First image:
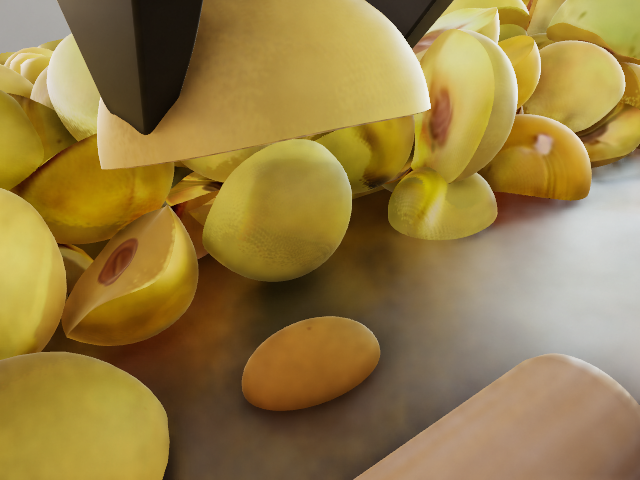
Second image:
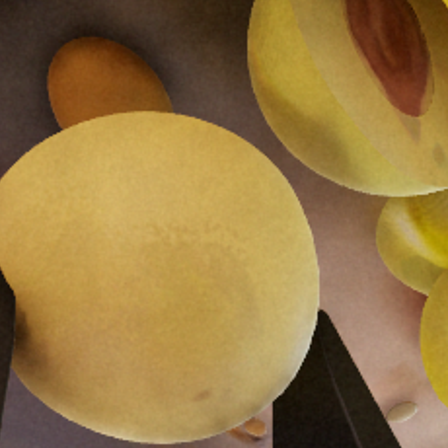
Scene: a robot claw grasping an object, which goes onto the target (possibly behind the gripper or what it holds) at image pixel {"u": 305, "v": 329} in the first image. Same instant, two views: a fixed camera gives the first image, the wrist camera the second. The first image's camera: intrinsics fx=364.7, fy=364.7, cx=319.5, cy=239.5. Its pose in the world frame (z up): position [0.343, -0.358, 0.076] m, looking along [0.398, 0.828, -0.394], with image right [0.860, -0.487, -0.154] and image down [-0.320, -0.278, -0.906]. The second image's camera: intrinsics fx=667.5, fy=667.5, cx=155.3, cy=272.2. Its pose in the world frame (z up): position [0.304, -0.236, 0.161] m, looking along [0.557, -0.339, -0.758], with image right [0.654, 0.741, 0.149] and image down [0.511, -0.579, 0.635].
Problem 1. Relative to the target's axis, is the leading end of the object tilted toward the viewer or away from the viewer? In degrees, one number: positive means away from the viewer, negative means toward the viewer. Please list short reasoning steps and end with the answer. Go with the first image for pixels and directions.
Leading end at (276, 137)
20 mm back along its center line: (255, 37)
If it were straight, that would be at (256, 36)
The difference has a component of 1.1 px away from the viewer
At about 0.67 px/mm, that's 1.1 / 0.67 = 1.6 mm
Its rear end leans asin(1.6 / 20) = 5° that way, so its leading end points toward the viewer
Answer: -5
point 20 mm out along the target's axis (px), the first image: (292, 267)
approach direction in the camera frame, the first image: [0.15, 0.91, 0.39]
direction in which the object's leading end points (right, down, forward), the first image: [0.18, 0.93, 0.32]
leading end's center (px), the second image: (154, 275)
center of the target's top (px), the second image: (120, 131)
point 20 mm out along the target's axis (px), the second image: (130, 174)
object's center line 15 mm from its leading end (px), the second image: (173, 327)
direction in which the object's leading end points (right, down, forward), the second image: [-0.22, -0.60, 0.77]
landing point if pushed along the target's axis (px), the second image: (123, 139)
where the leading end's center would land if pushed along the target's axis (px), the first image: (313, 328)
